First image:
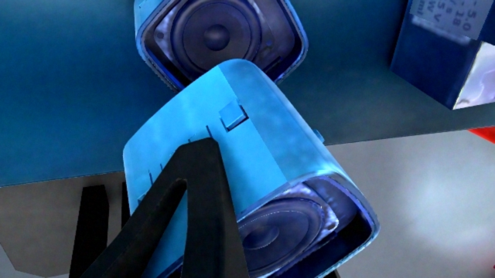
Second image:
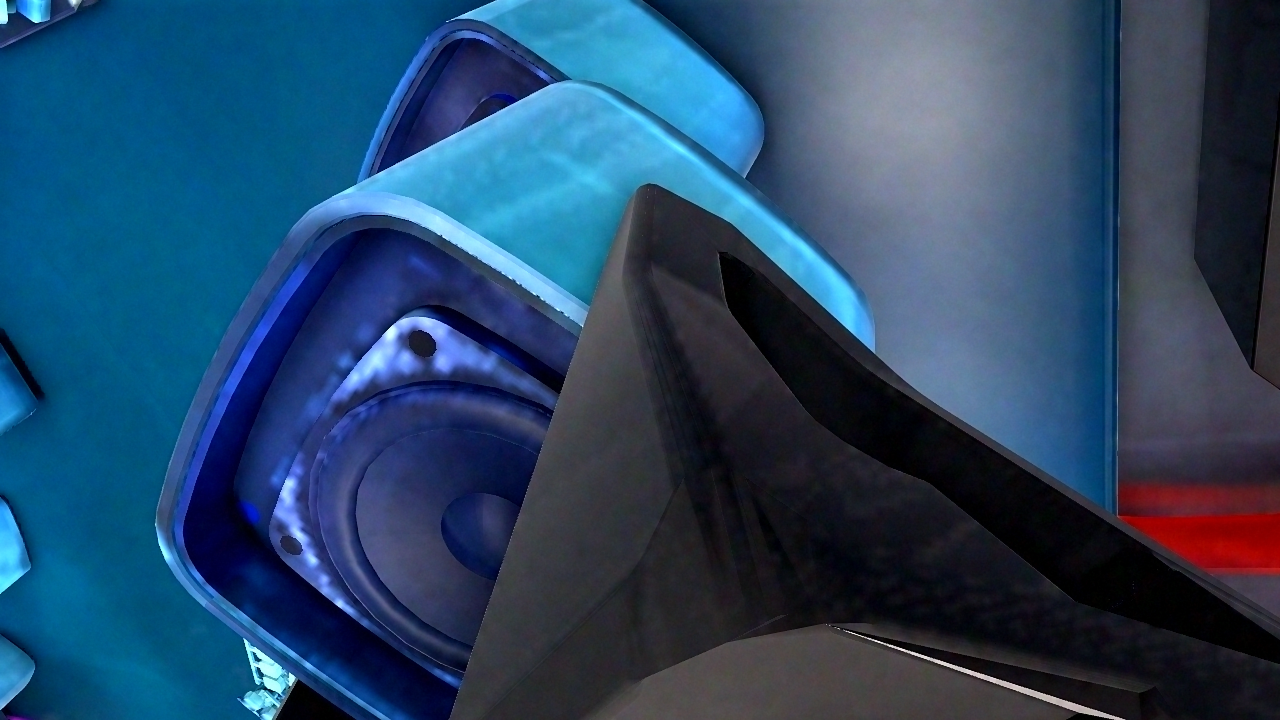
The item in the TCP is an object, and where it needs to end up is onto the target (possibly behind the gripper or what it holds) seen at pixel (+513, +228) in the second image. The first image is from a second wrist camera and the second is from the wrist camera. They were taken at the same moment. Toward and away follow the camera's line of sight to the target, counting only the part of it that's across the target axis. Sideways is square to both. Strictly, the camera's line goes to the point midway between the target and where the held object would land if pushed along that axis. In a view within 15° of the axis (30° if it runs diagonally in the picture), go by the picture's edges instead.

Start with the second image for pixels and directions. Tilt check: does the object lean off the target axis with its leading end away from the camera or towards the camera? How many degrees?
7° away

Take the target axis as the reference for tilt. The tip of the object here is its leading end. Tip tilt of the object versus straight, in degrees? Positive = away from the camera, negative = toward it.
+7°
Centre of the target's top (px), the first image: [230, 47]
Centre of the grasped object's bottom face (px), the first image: [222, 143]
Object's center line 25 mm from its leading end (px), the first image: [239, 180]
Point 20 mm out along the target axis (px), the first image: [240, 62]
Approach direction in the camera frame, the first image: [-0.28, -0.57, 0.77]
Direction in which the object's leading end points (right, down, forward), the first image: [-0.35, -0.63, 0.69]
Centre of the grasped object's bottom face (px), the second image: [618, 334]
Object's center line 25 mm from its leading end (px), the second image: [576, 403]
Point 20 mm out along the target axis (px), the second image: [471, 267]
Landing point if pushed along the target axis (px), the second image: [669, 254]
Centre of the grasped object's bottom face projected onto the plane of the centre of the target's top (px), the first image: [208, 108]
